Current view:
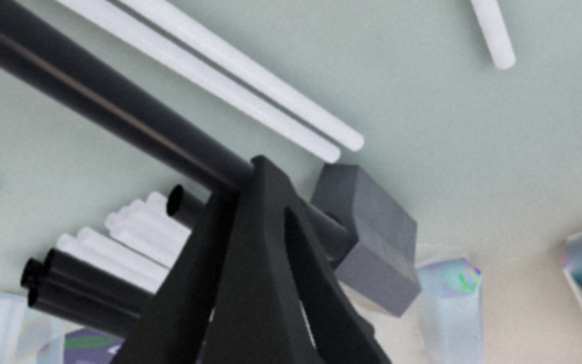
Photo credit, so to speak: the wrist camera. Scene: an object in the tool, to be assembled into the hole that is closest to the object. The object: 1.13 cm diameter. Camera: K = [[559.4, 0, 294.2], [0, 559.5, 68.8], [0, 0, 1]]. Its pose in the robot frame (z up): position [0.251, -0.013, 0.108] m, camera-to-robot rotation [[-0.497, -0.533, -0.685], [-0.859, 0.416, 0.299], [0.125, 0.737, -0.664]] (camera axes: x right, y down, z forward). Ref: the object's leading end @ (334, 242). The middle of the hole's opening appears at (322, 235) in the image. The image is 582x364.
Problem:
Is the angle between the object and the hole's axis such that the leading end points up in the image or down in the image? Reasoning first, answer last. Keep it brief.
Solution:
Leading end at (334, 242)
50 mm back along its center line: (245, 186)
If it were straight, that would be at (248, 181)
The difference has a component of 5.7 px down in the image
At about 3.92 px/mm, that's 5.7 / 3.92 = 1.5 mm
Its tail end leans asin(1.5 / 50) = 2° that way, so its leading end points up in the image
Final answer: Up

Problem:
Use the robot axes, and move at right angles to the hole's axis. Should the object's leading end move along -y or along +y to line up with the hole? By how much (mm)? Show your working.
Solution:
Move down in the image ≈ 0.3 mm, along [0.00, 0.76, 0.65]
Move farther from the camera ≈ 6.1 mm, along [0.00, 0.65, -0.76]
y: 0.3 × 0.76 + 6.1 × 0.65 = 4.2 mm
Final answer: +y, 4.2 mm

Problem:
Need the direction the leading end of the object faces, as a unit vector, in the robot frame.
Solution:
[-1.00, -0.02, -0.02]

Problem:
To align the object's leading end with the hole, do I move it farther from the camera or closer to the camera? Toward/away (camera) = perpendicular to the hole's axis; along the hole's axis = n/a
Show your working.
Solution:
Leading end at (334, 242), hole at (322, 235)
Gap along the axis ≈ 1.2 mm
Pushed straight in, it lands at (336, 243)
Its miss has a component of 16.1 px closer to the camera
Scale that way ≈ 2.62 px/mm
Offset = 16.1 / 2.62 = 6.1 mm
Final answer: Farther

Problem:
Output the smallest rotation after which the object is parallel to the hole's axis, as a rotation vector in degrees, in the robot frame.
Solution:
[0, 1, -1]
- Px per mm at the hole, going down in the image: 3.1
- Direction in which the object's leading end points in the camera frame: [0.51, 0.51, 0.69]
